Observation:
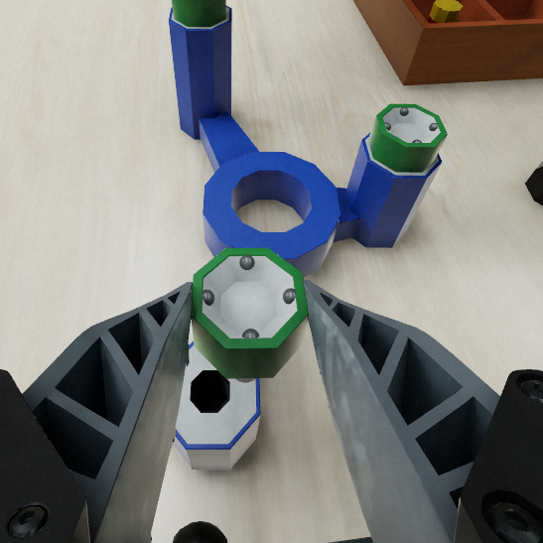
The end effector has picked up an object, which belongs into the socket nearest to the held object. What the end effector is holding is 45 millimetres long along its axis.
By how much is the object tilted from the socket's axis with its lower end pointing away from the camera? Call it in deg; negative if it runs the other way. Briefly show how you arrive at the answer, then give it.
If it were straight, the object would be seen about 18° from end-on
It's seen about 24° from end-on
Its upper end leans 24 - 18 = 6° further from the camera, so its lower end points nearer to the camera
Answer: -6

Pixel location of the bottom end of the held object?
[245, 368]

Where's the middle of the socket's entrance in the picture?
[210, 391]

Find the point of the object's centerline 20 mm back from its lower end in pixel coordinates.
[246, 339]

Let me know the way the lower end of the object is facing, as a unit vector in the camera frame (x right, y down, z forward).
[-0.01, 0.74, 0.67]

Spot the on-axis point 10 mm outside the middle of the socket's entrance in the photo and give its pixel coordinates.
[209, 382]

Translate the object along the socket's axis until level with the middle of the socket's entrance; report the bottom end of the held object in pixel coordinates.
[243, 386]

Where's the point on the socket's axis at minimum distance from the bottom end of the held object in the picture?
[208, 373]
